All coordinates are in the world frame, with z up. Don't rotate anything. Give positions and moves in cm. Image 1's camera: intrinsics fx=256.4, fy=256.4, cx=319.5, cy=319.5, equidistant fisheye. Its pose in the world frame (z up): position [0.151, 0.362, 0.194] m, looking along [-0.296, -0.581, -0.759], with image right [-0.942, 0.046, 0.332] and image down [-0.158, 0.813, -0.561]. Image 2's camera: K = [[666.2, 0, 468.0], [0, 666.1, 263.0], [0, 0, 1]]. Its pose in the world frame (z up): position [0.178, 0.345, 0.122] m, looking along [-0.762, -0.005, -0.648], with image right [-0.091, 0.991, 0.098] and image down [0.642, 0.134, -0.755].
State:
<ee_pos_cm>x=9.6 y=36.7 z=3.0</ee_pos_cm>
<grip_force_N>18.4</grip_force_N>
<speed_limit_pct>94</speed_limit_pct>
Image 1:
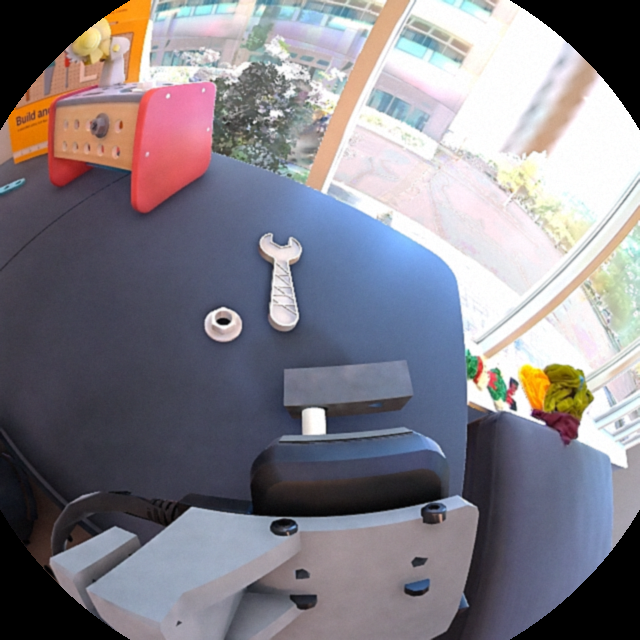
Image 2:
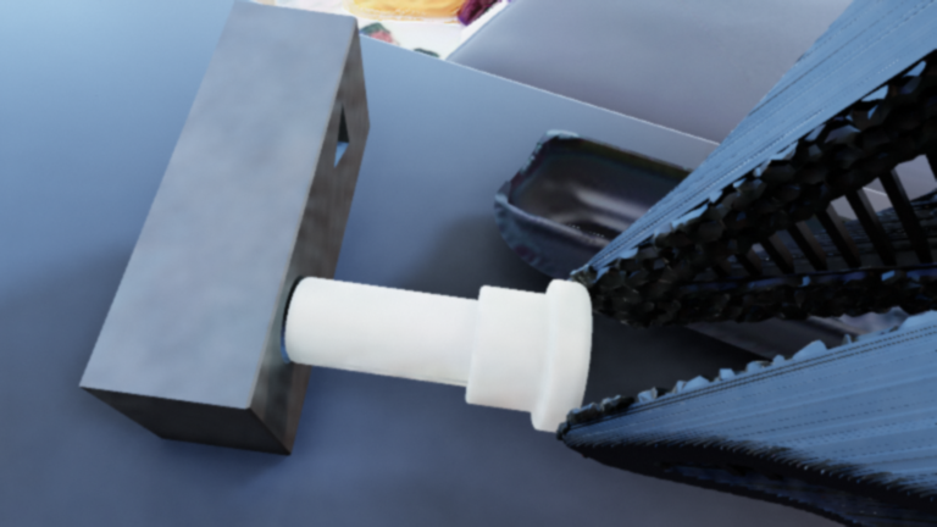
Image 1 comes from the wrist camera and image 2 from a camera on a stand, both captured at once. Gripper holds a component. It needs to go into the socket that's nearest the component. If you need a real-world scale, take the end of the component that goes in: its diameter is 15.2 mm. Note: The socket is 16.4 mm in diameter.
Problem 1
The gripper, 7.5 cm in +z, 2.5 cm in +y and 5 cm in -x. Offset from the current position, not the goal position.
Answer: x=-5.0 y=2.5 z=7.5
